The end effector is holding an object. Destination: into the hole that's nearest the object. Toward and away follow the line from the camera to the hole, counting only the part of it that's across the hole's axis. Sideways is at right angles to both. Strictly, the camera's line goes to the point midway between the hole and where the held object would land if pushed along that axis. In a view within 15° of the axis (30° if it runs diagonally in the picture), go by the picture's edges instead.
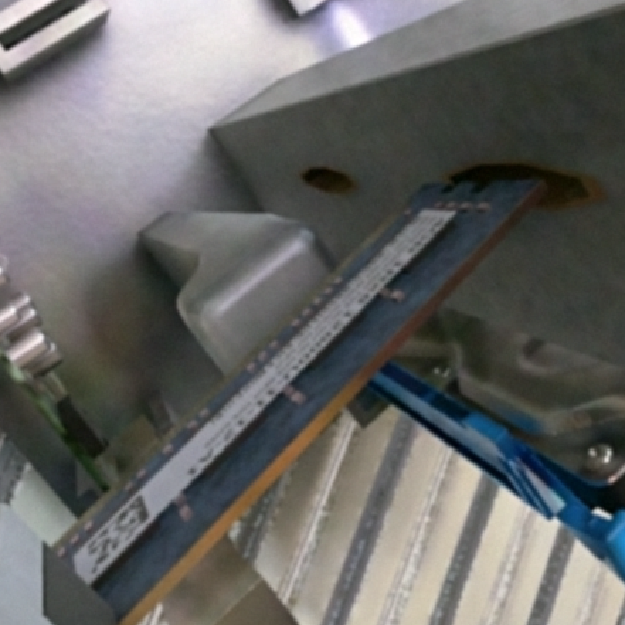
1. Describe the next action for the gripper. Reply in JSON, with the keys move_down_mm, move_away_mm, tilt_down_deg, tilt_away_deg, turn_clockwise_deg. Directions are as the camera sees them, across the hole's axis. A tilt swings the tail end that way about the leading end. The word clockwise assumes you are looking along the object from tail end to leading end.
{"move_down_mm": 2.4, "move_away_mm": 2.3, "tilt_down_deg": -5, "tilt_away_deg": 1, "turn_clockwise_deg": 0}

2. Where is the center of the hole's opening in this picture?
x=508, y=184

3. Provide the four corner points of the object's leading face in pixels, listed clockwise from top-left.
x=423, y=183, x=543, y=179, x=550, y=188, x=428, y=190

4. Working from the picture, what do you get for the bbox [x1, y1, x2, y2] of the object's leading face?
[423, 179, 550, 190]

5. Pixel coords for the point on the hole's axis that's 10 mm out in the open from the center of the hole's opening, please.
x=453, y=230

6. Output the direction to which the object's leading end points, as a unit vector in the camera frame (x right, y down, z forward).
[0.69, -0.64, 0.34]

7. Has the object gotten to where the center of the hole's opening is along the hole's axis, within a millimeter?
No

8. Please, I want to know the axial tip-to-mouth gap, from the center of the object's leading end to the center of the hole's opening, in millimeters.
4.3

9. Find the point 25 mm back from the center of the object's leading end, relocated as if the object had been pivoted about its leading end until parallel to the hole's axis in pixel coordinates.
x=326, y=310

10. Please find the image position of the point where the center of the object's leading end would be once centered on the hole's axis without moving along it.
x=485, y=204

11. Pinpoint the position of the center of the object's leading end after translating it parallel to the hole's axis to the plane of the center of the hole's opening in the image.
x=502, y=165
